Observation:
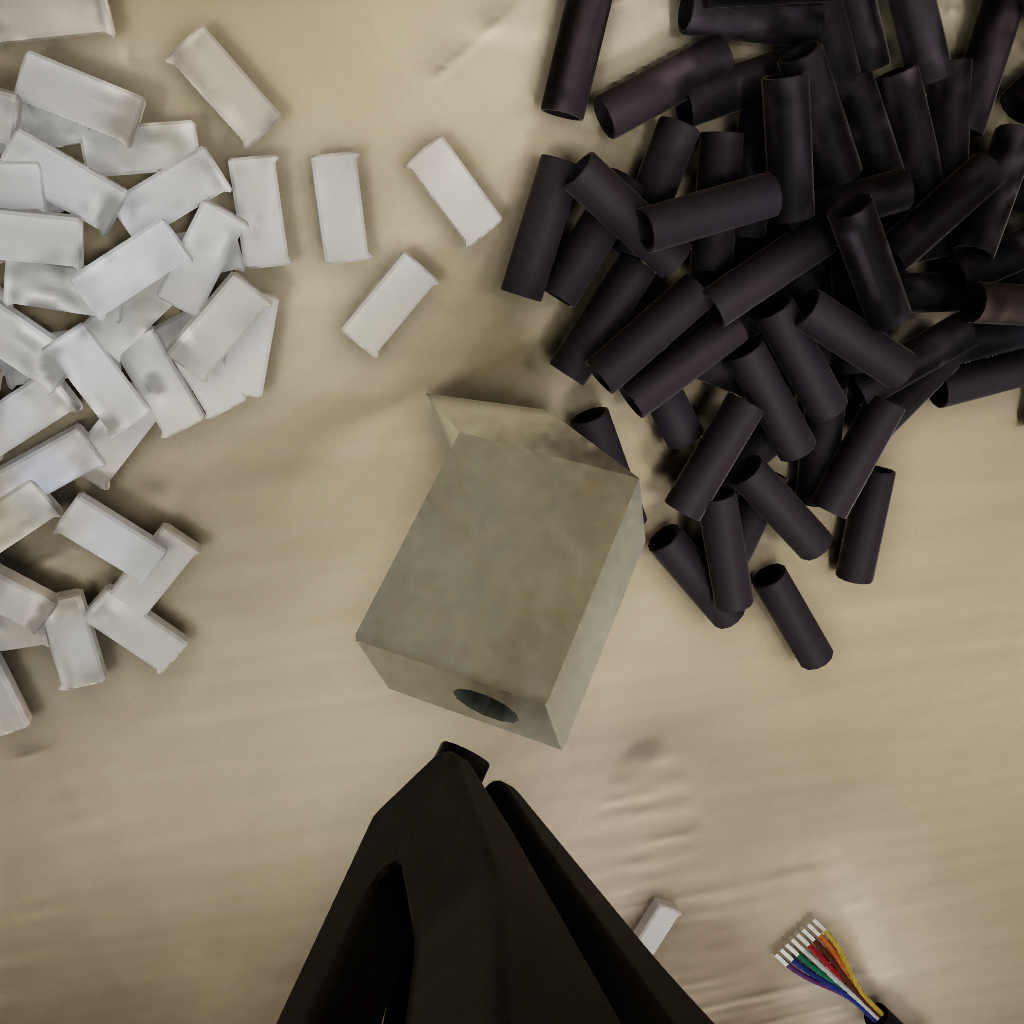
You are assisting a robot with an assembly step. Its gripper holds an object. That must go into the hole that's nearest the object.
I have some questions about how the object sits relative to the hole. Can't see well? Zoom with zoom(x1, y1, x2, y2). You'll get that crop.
zoom(410, 640, 560, 790)
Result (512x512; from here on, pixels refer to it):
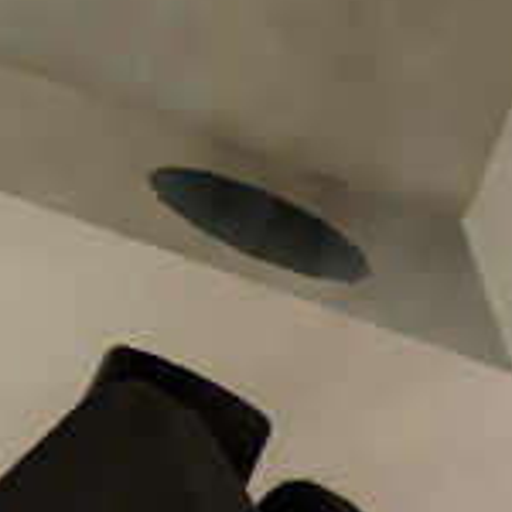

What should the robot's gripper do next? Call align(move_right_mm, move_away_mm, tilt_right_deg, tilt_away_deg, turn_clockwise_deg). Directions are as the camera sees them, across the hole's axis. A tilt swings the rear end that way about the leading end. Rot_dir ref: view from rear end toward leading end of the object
align(-0.1, -4.6, 2, -4, 0)
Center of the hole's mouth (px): (259, 225)
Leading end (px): (191, 385)
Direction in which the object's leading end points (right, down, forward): [0.42, -0.83, 0.36]
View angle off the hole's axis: 75°
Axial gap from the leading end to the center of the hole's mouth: 5 mm
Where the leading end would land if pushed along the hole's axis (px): (247, 257)
